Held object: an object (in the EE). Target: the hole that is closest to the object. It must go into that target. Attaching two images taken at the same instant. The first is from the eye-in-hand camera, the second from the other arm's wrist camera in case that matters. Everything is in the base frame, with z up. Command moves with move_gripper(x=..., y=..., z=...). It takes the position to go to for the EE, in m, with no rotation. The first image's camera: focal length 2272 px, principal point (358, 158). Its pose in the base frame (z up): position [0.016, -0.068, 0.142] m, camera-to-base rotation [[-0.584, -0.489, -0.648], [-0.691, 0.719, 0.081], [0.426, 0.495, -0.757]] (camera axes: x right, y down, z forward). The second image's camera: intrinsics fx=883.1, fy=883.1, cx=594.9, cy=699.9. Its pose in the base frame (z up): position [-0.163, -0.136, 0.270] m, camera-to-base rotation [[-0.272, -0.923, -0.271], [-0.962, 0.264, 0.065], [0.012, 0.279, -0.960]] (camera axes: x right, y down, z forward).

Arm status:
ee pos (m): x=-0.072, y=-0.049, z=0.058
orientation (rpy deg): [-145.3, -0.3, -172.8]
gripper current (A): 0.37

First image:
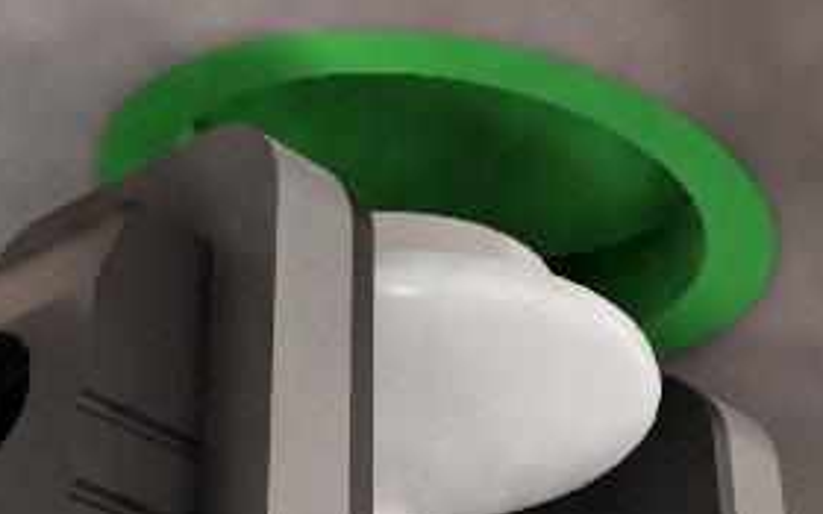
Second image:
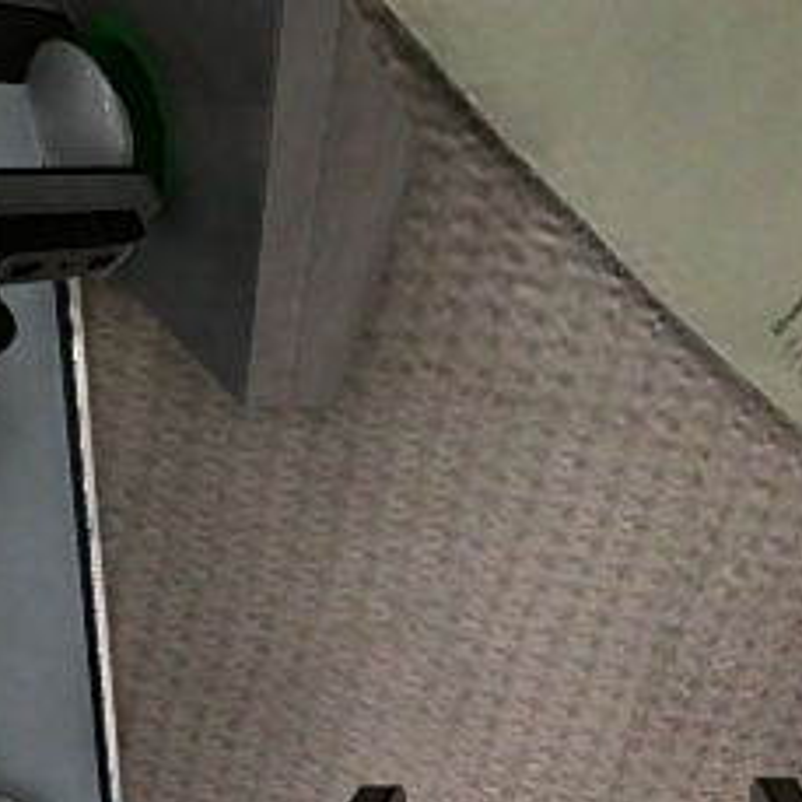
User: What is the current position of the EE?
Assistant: x=-0.072, y=-0.049, z=0.058
